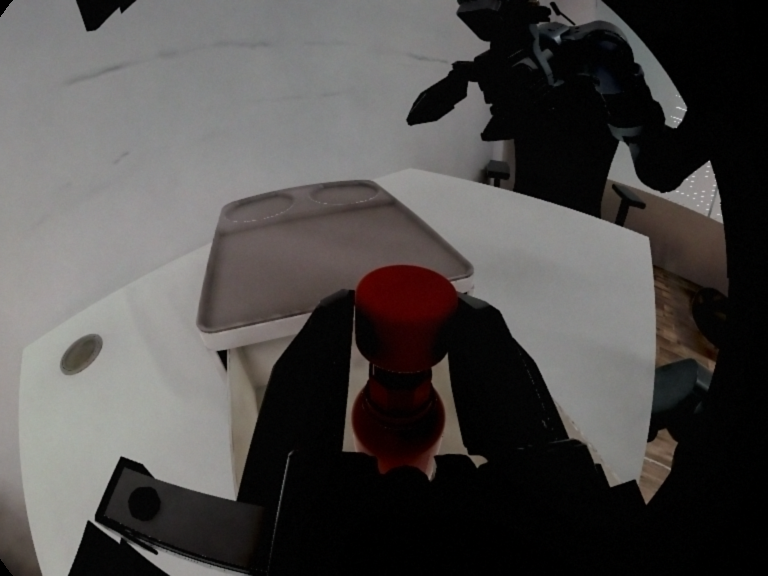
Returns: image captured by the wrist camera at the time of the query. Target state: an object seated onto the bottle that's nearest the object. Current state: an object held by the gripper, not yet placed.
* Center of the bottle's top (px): (400, 365)
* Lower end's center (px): (402, 339)
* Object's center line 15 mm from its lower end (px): (406, 301)
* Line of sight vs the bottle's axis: 41°
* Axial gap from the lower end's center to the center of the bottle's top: 19.0 mm
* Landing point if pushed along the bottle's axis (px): (401, 376)
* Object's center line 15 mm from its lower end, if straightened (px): (403, 302)

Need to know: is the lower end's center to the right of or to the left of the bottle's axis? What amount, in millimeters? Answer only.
Right, 0.3 mm

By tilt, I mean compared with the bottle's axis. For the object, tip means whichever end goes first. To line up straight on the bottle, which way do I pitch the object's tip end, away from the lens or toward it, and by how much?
Away from the lens, 2°

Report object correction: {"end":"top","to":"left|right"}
{"end":"top","to":"left"}

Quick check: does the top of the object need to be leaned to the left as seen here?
Yes.

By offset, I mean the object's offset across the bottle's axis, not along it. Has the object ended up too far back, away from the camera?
No

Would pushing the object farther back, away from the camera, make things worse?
No
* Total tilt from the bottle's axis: 4°
